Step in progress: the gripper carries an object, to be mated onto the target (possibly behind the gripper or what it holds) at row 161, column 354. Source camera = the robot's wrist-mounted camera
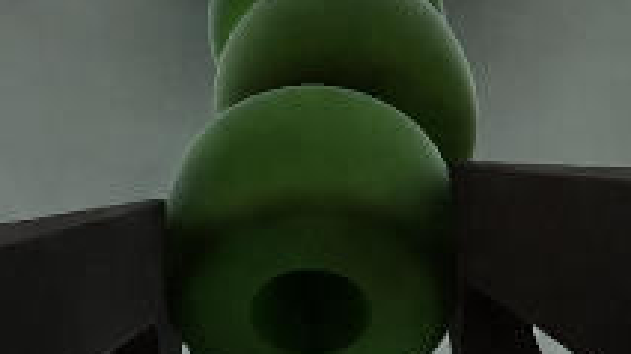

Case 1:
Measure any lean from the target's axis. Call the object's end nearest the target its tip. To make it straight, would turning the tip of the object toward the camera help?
Yes

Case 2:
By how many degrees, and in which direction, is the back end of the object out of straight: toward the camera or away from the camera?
2°, toward the camera

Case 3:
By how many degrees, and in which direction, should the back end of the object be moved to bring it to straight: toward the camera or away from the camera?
2°, away from the camera

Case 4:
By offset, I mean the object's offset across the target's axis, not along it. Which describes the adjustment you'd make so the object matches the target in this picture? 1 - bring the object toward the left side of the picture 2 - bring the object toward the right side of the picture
2

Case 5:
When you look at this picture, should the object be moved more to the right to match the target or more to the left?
right

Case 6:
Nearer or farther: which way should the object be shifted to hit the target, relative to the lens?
Farther

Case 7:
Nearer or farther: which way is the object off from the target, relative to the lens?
Nearer

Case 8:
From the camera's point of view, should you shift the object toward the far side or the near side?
The far side

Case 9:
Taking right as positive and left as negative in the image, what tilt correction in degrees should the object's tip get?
-6°
